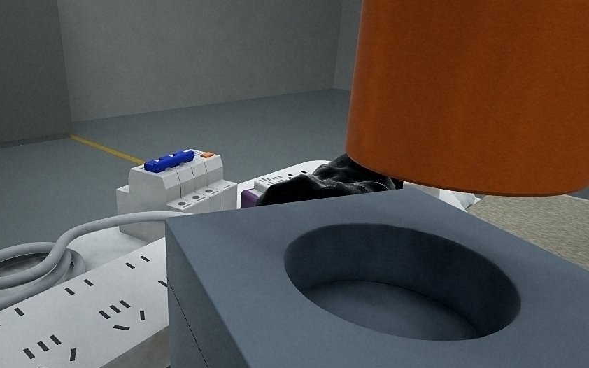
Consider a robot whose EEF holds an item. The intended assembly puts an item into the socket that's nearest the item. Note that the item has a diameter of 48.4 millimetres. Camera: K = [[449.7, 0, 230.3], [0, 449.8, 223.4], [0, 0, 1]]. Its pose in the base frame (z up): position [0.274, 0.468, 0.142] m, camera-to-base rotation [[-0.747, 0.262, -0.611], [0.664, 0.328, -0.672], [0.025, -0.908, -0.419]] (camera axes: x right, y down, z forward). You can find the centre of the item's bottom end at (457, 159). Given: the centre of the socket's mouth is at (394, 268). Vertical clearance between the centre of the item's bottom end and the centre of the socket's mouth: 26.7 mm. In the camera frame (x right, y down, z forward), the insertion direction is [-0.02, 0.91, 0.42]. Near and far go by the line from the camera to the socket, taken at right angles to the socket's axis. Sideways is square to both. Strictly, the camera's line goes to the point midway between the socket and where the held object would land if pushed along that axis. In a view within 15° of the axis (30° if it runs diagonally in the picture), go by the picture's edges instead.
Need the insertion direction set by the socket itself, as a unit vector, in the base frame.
[0.00, 0.00, -1.00]
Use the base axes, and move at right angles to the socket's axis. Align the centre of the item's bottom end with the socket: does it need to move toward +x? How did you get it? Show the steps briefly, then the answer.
Move to the right ≈ -8.0 mm, along [-0.39, 0.92, 0.00]
Move further from the camera ≈ -5.9 mm, along [-0.92, -0.39, 0.00]
x: -8.0 × -0.39 + -5.9 × -0.92 = 8.5 mm
Answer: Yes
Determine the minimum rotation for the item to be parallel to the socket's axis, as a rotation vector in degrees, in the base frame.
[-1, 0, 0]
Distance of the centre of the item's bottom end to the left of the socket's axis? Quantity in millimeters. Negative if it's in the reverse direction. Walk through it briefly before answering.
Leading end at (457, 159), socket at (394, 268)
Gap along the axis ≈ 26.7 mm
Pushed straight in, it lands at (431, 265)
Its miss has a component of 35.8 px to the right
Scale that way ≈ 4.48 px/mm
Offset = 35.8 / 4.48 = 8.0 mm
Answer: -8.0
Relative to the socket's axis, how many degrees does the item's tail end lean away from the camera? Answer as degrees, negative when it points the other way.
1
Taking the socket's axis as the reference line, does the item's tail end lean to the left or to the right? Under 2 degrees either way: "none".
none
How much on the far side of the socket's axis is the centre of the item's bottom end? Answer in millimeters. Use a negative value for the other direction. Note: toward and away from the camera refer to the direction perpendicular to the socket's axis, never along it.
5.9
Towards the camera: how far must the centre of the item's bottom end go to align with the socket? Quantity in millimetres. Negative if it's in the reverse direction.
5.9
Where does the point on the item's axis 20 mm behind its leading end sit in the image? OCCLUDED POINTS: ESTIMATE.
(479, 62)
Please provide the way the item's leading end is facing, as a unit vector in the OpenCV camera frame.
[-0.02, 0.92, 0.40]
